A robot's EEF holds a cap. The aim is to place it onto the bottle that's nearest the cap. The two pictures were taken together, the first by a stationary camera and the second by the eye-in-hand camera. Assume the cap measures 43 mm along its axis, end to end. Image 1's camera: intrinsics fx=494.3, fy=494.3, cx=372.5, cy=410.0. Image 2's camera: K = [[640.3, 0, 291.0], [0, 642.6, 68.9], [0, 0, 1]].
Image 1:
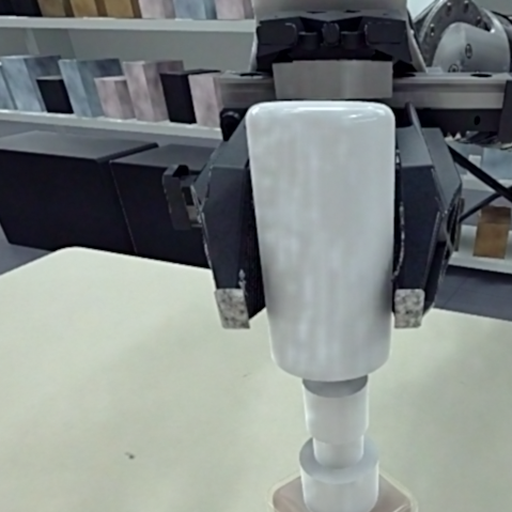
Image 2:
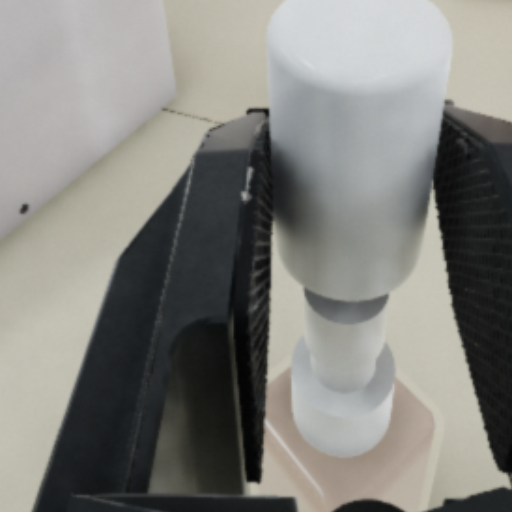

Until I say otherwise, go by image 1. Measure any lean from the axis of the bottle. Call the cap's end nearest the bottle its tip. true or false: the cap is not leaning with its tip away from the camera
true
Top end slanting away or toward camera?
away
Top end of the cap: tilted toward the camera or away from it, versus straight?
Away
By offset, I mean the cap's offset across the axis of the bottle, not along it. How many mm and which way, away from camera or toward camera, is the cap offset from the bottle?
3.0 mm toward the camera.
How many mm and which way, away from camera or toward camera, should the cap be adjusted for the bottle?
3.0 mm away from the camera.
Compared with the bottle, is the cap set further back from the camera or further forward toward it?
Further forward
